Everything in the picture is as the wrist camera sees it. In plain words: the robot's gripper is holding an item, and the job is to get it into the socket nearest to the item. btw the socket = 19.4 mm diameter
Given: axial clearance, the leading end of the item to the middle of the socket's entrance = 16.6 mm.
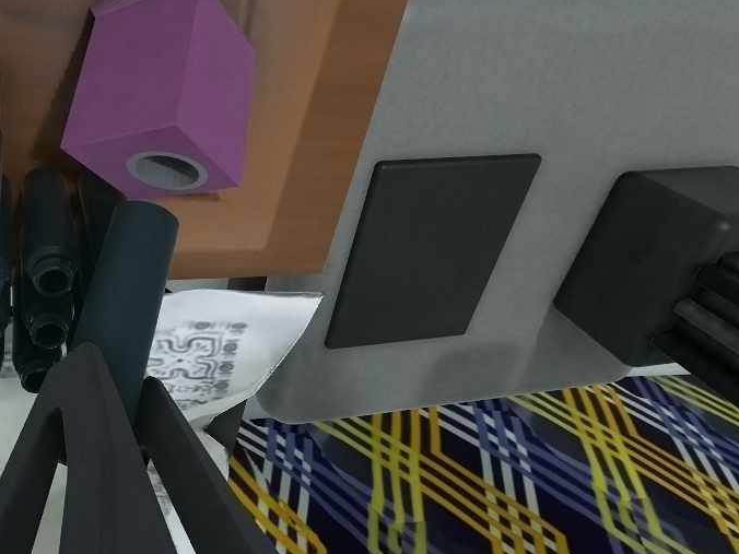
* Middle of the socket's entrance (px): x=166, y=171
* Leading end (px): x=147, y=217
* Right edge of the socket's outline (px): x=199, y=177
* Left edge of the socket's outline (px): x=134, y=165
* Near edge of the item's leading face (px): x=150, y=200
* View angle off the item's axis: 61.0°
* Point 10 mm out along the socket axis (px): x=161, y=202
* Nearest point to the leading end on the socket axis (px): x=157, y=223
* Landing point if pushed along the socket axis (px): x=156, y=164
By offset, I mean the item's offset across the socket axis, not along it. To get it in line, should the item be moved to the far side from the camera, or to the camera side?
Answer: To the far side from the camera, 3 mm.
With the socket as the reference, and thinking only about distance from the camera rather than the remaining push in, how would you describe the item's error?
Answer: Closer to the camera than the target
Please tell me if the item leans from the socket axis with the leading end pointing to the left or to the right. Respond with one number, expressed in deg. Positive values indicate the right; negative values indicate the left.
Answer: 4.3
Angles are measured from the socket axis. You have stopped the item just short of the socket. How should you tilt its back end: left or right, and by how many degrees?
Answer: Right, 4.3°
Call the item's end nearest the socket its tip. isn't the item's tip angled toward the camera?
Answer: no
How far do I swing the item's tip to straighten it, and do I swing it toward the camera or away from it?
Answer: 7.8°, toward the camera
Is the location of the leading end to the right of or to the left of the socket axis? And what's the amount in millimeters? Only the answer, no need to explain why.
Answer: 3 mm left
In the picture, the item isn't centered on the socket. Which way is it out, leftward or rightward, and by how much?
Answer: Leftward, 3 mm
